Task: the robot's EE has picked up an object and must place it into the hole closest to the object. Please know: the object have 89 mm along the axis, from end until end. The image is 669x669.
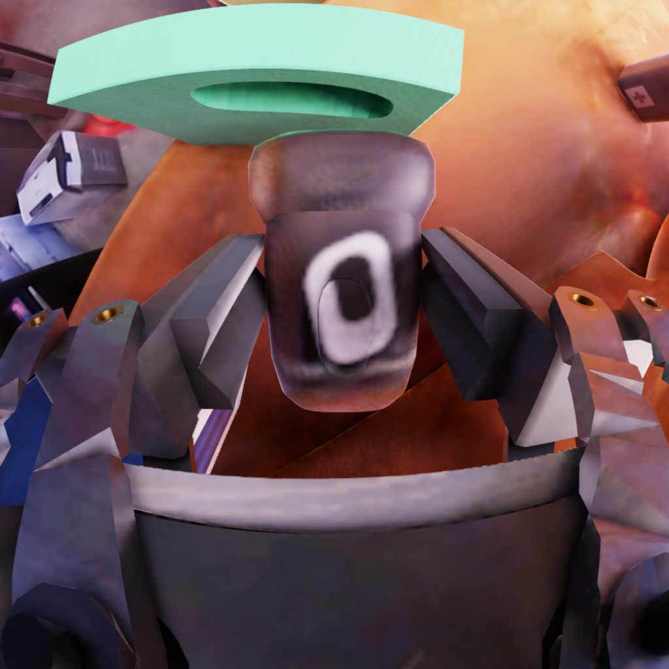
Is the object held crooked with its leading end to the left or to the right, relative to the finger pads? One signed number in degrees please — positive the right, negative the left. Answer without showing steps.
1.1

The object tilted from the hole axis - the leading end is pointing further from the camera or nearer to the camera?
further

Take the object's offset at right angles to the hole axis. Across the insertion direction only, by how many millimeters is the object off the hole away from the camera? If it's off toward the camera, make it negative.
+3 mm

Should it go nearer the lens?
Yes

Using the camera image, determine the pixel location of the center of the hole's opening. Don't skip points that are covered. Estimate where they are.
x=290, y=99

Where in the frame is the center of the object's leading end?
x=341, y=136

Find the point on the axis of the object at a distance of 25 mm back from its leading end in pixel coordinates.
x=342, y=216

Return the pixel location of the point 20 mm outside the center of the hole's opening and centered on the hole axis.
x=281, y=163

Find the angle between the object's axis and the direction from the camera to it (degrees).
76.8°

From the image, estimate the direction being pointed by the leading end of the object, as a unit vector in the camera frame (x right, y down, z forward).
[-0.02, -0.93, -0.37]

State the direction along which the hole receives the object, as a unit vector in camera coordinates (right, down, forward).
[0.12, -0.92, -0.38]

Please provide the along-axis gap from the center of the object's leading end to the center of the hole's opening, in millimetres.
9 mm

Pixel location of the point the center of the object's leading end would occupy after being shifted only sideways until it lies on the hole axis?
x=286, y=127

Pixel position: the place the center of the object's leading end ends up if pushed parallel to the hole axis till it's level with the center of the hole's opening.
x=345, y=108

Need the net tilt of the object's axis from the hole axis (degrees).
8.0°
